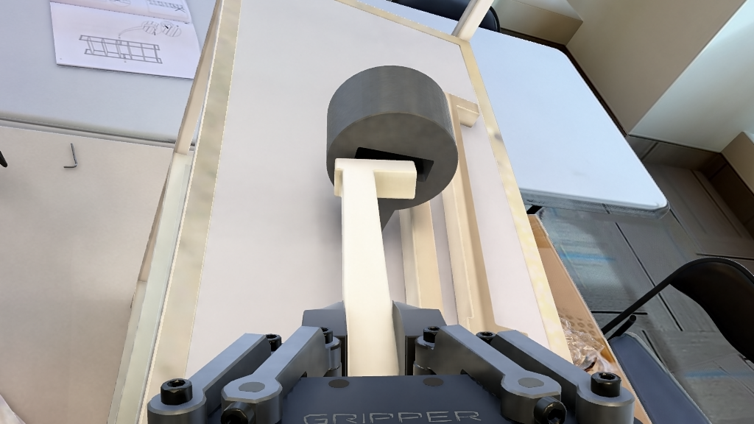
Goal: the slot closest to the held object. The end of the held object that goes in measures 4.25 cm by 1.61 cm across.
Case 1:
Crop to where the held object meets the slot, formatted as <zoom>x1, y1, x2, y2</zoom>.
<zoom>150, 54, 520, 424</zoom>
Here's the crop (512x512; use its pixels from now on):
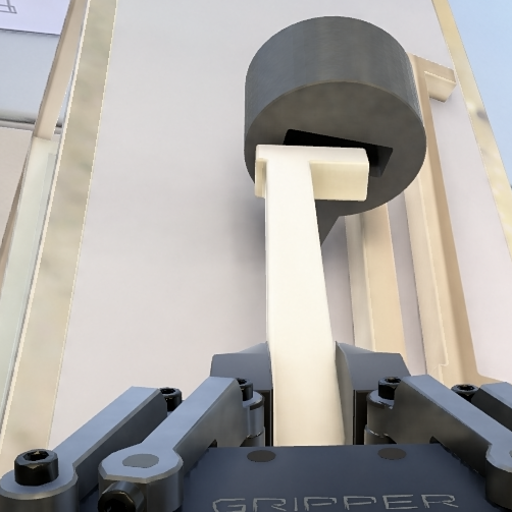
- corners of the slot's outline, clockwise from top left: (287, 128), (394, 148), (380, 178), (277, 159)
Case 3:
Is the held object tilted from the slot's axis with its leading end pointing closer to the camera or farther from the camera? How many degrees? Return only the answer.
19.6° farther
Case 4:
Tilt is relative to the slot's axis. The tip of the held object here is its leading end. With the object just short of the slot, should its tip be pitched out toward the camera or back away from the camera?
Out toward the camera
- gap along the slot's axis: 5 mm
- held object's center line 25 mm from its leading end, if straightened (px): (312, 209)
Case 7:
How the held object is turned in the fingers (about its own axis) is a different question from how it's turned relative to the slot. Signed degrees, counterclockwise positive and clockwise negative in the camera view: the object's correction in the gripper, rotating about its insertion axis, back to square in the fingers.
2.0°
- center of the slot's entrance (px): (335, 153)
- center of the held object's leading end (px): (309, 164)
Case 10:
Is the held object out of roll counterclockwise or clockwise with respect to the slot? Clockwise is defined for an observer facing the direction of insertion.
counterclockwise
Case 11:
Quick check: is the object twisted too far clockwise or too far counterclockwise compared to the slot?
counterclockwise
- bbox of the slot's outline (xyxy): [277, 128, 394, 178]
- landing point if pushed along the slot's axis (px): (309, 156)
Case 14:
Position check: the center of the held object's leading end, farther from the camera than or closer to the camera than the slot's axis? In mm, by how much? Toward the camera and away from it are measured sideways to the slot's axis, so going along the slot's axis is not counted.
0 mm
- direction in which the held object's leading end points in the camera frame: [-0.05, -0.44, 0.90]
